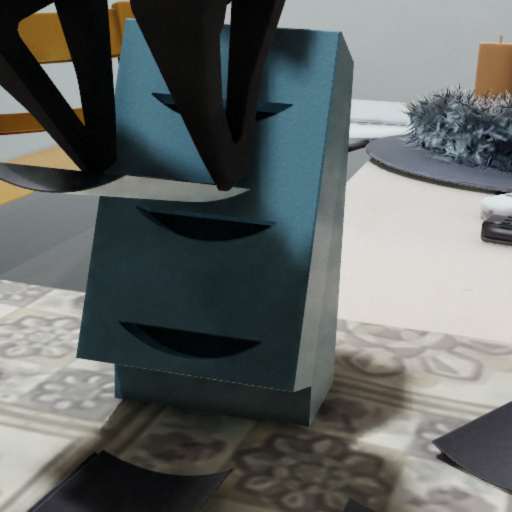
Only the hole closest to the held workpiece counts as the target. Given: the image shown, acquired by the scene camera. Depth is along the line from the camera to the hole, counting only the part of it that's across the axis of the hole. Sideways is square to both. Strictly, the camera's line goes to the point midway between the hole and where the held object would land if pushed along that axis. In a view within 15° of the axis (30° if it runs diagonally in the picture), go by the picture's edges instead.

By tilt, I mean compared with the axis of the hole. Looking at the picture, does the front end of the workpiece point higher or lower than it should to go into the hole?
higher

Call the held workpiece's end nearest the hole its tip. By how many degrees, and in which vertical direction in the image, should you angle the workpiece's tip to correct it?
10° down

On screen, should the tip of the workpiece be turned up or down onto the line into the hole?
down

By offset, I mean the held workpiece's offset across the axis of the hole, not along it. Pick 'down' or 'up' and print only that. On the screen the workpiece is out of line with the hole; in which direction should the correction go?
down

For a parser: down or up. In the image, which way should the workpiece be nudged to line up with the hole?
down

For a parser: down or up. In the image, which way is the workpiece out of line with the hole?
up

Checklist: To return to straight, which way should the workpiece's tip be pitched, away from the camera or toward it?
The tip should be pitched 7° away from the camera.

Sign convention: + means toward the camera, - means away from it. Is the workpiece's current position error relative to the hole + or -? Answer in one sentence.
The error is -.

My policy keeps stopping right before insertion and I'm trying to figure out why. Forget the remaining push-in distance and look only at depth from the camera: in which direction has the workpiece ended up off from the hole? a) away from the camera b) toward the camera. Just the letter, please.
a

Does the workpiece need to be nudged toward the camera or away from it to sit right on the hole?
Toward it
